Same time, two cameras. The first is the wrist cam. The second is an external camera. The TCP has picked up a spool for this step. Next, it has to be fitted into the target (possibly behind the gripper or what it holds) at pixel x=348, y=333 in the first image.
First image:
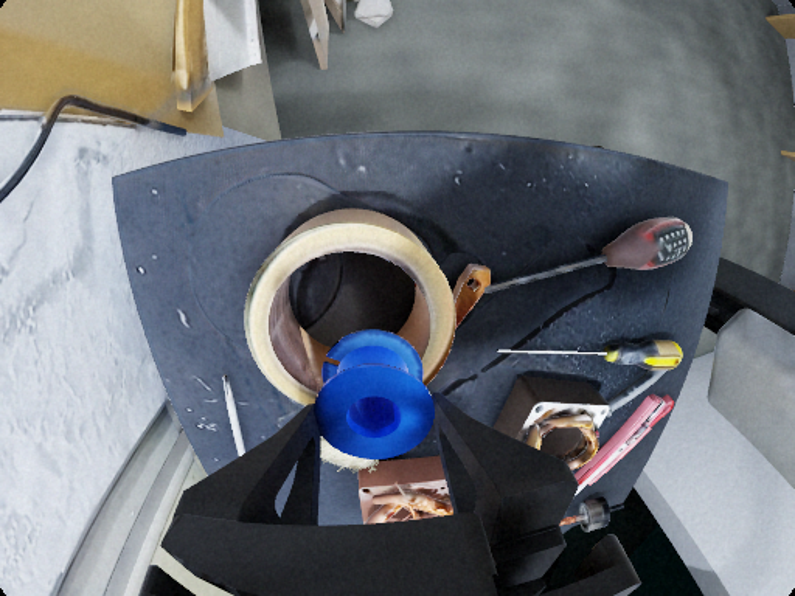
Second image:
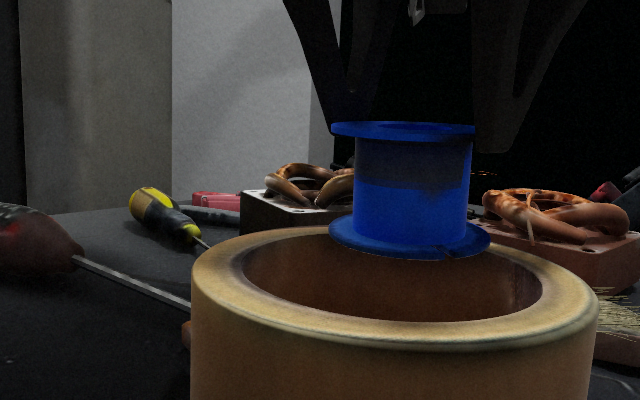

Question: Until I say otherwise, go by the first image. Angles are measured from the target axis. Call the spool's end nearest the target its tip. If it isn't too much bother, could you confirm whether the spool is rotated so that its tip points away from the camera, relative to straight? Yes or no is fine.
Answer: Yes
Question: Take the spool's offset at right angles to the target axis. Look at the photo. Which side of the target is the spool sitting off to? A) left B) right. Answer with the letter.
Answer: B
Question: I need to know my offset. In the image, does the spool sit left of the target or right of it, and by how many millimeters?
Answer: Right of it, 11.9 mm
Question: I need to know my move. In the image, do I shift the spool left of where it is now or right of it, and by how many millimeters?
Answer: Left of it, 11.9 mm
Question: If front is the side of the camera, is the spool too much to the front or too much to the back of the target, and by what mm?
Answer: Too much to the back, 21.6 mm.
